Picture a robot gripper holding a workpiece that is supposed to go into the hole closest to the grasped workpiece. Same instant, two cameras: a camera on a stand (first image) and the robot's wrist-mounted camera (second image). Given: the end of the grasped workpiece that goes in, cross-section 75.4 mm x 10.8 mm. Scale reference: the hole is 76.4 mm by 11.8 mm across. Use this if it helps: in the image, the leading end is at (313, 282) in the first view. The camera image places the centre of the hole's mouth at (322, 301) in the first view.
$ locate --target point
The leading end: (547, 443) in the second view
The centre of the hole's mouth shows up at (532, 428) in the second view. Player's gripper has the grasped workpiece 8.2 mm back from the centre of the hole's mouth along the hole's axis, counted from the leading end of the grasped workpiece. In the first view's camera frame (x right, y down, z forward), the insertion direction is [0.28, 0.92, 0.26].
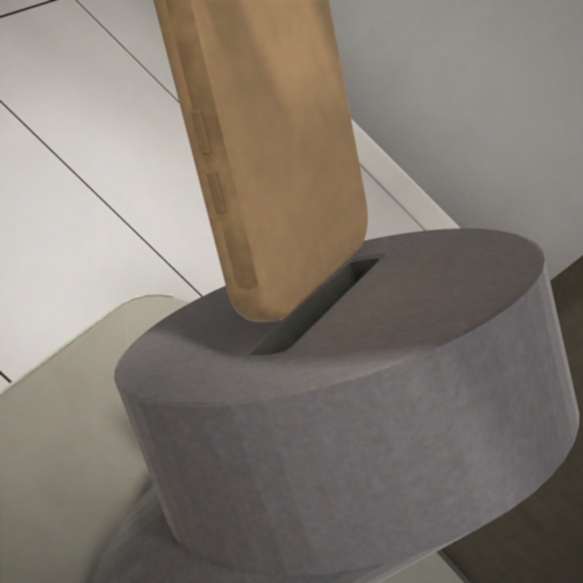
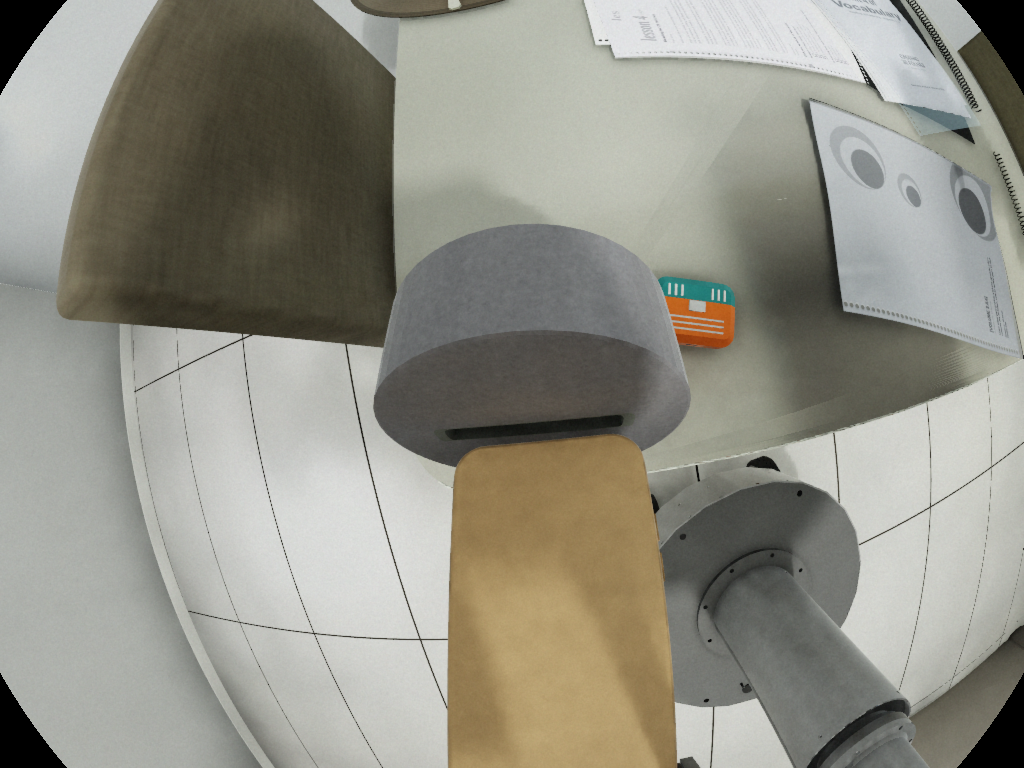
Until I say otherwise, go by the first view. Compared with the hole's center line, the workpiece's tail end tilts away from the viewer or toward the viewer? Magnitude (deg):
toward, 4°
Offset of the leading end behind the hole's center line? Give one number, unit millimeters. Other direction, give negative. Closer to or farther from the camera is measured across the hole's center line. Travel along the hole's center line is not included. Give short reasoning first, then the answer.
The first view: leading end at (313, 282), hole at (322, 301)
The second view: leading end at (547, 443), hole at (532, 428)
Let g be the gap along the axis, d the offset away from the first view's camera, and s the offset to the right in the first view
s ≈ -1.1 mm
In the first view it looks 6.1 mm out along the axis: 0.96 g + 0.28 d = 6.1
In the second view it looks 5.6 mm across the axis (right is positive): -0.8 d - 0.6 s = 5.6
Solving: g = 8.2 mm, d = -6.2 mm
Answer: -6.2
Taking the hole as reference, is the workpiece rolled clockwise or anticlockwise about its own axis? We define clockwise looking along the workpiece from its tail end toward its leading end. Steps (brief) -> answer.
Across its leading end, its midline runs from (298, 283) to (328, 282)
Matched to the hole, that would run from (297, 283) to (328, 282)
So it's rolled about 2° clockwise
Answer: clockwise
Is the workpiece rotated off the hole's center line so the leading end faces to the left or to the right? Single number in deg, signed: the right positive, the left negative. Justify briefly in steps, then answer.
Leading end at (313, 282)
50 mm back along its center line: (277, 116)
If it were straight, that would be at (264, 118)
The difference has a component of 13.1 px to the right
At about 3.59 px/mm, that's 13.1 / 3.59 = 3.6 mm
Its tail end leans asin(3.6 / 50) = 4° that way, so its leading end points to the left
Answer: -4
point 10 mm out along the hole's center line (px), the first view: (313, 271)
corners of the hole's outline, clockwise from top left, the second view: (442, 429), (624, 414), (622, 425), (451, 440)
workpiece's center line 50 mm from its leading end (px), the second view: (554, 566)
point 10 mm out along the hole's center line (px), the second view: (533, 450)
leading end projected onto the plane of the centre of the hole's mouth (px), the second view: (546, 425)
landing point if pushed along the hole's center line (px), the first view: (320, 308)
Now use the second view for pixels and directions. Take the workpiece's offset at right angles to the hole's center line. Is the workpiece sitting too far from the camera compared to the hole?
No
